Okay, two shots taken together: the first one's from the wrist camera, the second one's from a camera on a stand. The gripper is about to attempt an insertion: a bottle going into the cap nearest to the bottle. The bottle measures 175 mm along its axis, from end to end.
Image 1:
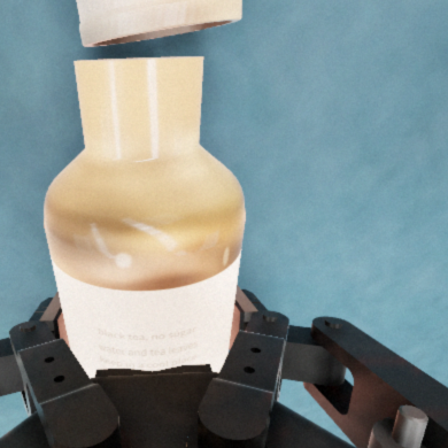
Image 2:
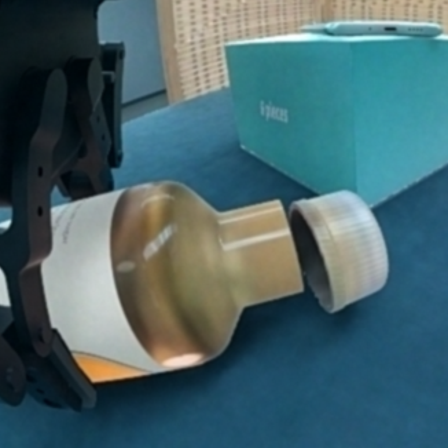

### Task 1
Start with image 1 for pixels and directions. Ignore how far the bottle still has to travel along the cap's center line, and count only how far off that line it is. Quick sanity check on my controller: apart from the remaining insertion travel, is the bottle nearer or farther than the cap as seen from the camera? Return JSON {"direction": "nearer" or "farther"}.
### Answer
{"direction": "nearer"}

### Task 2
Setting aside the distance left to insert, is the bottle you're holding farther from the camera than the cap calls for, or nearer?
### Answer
Nearer

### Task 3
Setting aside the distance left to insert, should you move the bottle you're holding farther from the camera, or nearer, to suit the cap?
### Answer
Farther

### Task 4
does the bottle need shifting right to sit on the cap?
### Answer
yes

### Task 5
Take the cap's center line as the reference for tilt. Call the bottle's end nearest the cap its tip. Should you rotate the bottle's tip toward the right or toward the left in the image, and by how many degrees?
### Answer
Toward the left, 6°
